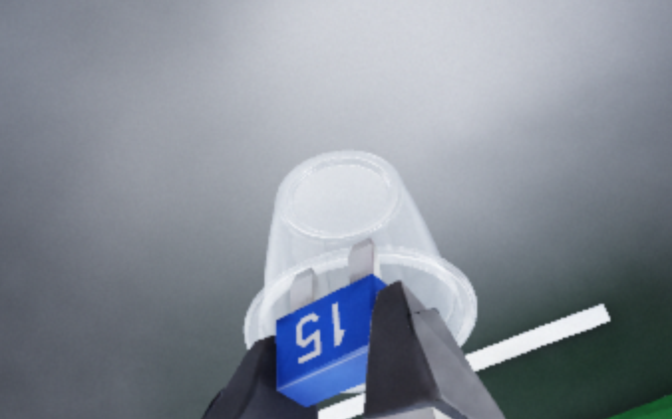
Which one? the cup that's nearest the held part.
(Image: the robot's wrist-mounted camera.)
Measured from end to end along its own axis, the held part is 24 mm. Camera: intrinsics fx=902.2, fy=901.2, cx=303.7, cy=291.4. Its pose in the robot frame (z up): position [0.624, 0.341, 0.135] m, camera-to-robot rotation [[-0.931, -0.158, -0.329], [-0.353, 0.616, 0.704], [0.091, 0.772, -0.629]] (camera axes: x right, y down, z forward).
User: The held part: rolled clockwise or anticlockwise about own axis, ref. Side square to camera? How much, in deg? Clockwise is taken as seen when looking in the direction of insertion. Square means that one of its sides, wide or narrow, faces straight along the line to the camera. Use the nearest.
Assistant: 34.5° anticlockwise
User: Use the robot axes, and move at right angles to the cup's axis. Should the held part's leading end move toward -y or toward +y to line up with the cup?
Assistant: +y
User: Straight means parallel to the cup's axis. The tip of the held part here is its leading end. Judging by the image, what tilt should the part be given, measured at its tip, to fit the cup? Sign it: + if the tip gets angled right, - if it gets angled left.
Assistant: -3.5°
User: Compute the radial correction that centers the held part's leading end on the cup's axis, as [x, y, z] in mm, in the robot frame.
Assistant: [-13.6, 18.5, 0.0]
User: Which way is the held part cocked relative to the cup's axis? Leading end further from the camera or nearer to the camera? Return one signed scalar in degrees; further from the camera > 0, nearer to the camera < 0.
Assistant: -2.2
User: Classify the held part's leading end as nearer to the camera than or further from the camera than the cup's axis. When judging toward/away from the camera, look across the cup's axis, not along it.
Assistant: Nearer
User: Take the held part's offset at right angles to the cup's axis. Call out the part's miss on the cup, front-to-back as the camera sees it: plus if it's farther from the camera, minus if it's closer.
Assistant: -23 mm
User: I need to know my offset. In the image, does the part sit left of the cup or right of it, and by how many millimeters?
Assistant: Left of it, 3 mm
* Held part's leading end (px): x=332, y=256
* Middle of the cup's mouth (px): x=361, y=330
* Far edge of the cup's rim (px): x=369, y=384
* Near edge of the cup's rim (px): x=352, y=266
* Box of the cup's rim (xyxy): [261, 264, 461, 385]
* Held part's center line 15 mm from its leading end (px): x=337, y=331
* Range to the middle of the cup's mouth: 16.8 cm
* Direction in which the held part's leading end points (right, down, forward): [-0.03, -0.80, 0.60]
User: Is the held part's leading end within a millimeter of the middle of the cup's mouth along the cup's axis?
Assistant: Yes
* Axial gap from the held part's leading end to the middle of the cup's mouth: 1 mm
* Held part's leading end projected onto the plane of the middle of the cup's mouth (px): x=331, y=253
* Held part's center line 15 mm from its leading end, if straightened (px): x=342, y=328
